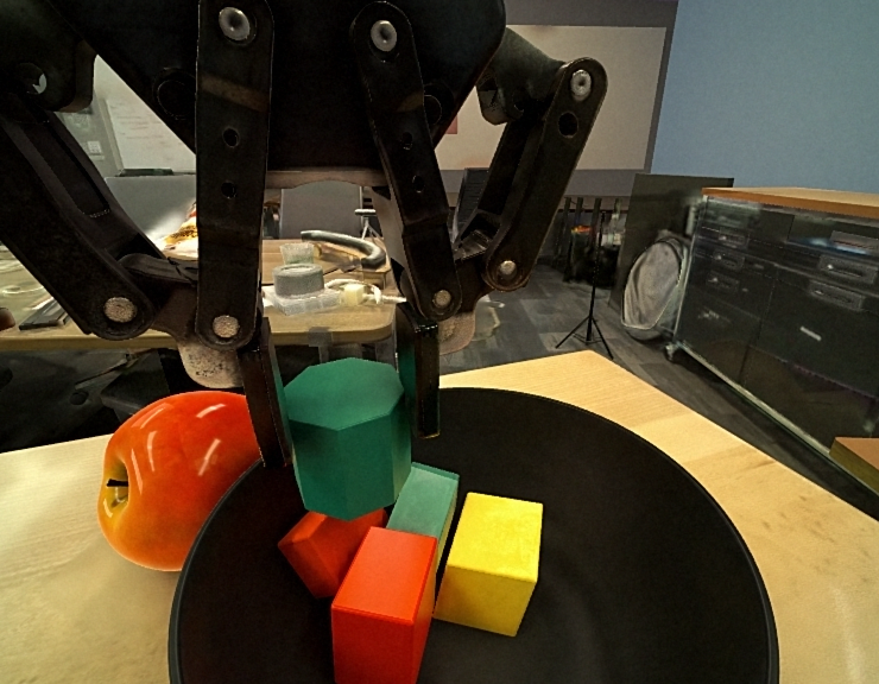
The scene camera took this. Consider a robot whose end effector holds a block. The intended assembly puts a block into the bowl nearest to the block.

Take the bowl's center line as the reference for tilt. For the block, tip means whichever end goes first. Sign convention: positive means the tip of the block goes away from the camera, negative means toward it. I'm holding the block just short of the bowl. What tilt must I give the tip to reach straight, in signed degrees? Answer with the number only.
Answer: -5

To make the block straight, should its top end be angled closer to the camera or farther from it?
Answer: It should be angled farther from the camera.

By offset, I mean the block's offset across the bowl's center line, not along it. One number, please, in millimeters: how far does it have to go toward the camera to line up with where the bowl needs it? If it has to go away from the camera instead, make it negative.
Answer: +17.4 mm

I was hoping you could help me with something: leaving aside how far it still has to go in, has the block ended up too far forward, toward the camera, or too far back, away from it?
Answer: back

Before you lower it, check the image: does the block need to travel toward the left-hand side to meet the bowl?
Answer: No

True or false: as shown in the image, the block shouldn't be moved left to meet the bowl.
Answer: True
